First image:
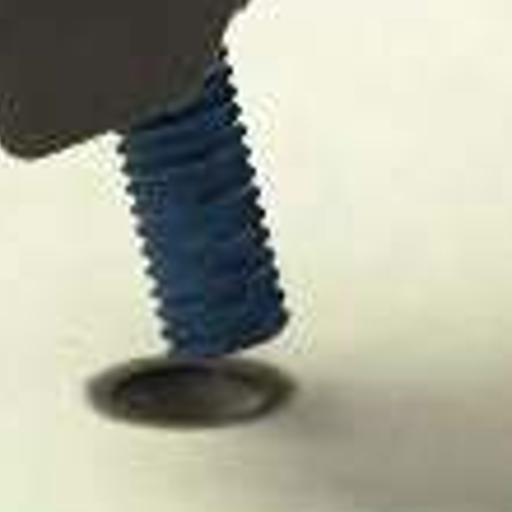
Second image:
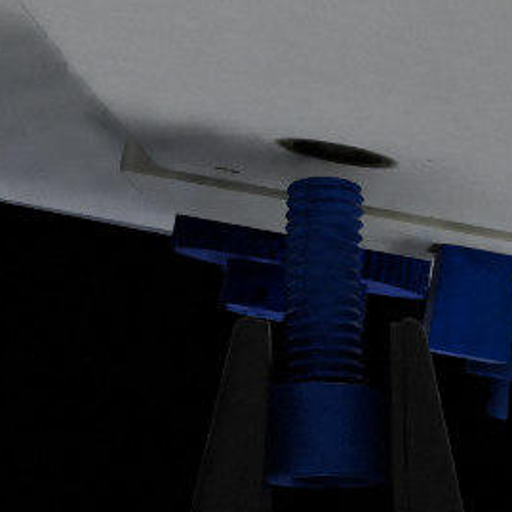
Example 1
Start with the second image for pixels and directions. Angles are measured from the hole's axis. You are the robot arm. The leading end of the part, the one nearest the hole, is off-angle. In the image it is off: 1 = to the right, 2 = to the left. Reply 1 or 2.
2

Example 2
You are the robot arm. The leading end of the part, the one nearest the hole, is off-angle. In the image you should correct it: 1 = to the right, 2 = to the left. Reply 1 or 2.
1

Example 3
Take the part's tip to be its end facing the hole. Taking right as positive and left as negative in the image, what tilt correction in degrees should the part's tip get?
10°

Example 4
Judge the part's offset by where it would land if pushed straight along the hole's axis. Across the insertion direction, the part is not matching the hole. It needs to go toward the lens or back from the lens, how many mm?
Toward the lens, 2.4 mm.

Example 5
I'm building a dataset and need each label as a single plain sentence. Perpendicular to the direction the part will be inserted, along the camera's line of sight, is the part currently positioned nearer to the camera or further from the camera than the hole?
It is positioned further from the camera.

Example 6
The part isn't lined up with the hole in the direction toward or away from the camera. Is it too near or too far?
Too far

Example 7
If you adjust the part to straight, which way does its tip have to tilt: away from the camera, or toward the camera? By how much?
Toward the camera, 11 degrees
